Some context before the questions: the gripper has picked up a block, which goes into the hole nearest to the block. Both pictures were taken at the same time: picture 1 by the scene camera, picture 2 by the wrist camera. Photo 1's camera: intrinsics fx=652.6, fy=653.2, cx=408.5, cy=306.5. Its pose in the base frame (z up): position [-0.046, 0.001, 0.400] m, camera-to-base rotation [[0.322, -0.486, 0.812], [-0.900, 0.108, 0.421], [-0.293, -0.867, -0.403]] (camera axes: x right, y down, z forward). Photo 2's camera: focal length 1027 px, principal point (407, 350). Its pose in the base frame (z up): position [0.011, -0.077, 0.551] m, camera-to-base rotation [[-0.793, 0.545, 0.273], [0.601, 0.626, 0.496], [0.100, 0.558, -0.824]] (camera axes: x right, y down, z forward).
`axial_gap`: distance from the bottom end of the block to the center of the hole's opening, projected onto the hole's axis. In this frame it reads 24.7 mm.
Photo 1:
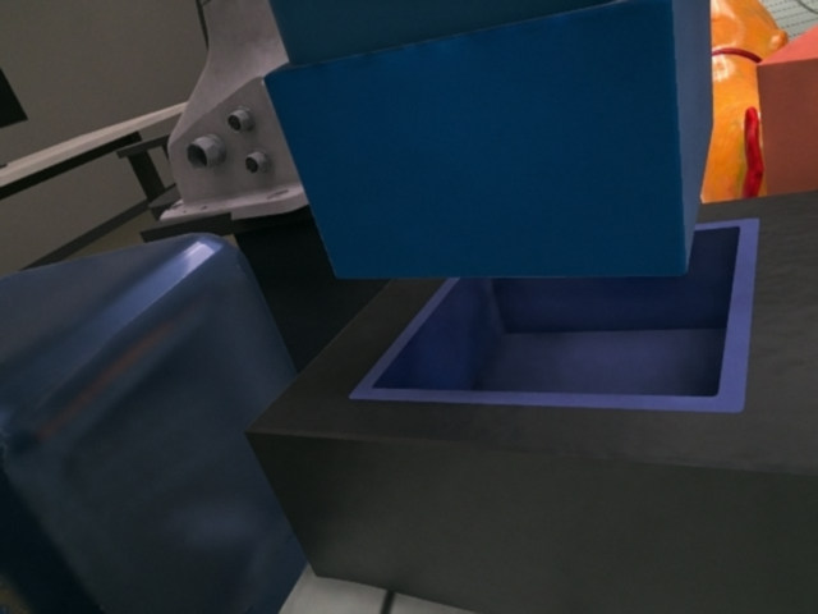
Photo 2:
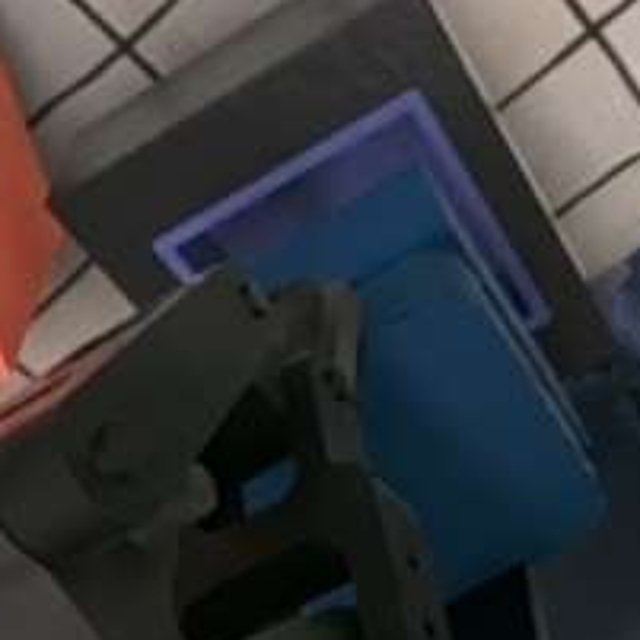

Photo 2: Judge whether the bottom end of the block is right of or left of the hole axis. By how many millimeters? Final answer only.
right, 0.9 mm
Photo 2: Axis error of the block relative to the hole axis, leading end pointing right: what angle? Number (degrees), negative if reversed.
-2
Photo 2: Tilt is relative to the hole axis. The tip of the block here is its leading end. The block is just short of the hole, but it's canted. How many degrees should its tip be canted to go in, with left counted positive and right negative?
-2°
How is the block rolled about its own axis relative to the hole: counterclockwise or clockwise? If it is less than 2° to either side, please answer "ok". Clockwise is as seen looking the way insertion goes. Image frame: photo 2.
ok
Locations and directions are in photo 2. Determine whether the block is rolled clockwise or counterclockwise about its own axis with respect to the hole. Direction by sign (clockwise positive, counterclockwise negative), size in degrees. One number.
-1
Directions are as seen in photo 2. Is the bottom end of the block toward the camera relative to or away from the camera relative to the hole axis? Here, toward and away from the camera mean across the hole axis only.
away
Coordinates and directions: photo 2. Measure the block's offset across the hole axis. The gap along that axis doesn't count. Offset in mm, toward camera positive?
-0.7 mm
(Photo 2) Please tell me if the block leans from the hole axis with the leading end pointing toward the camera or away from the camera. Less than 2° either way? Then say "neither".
away
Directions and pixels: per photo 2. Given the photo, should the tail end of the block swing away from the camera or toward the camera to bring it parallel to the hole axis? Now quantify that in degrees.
away, 6°
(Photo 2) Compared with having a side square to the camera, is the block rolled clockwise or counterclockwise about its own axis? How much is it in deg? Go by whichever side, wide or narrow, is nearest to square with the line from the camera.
counterclockwise, 21°
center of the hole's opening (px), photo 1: (565, 302)
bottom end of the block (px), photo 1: (535, 196)
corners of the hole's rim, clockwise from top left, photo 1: (481, 251), (740, 226), (717, 397), (370, 388)
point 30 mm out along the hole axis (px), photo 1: (535, 169)
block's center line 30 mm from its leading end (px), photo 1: (507, 42)
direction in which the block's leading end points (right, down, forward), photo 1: [0.26, 0.83, 0.50]
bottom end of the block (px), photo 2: (372, 340)
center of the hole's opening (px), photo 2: (361, 283)
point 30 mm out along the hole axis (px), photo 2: (369, 351)
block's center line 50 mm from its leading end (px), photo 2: (399, 465)
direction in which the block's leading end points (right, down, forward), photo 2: [-0.13, -0.46, 0.88]
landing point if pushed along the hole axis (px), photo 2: (365, 285)
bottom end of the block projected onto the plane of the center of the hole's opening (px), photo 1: (559, 304)
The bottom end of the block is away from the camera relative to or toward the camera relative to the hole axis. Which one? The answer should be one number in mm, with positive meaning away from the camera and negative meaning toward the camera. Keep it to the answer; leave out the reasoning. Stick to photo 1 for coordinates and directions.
-0.1
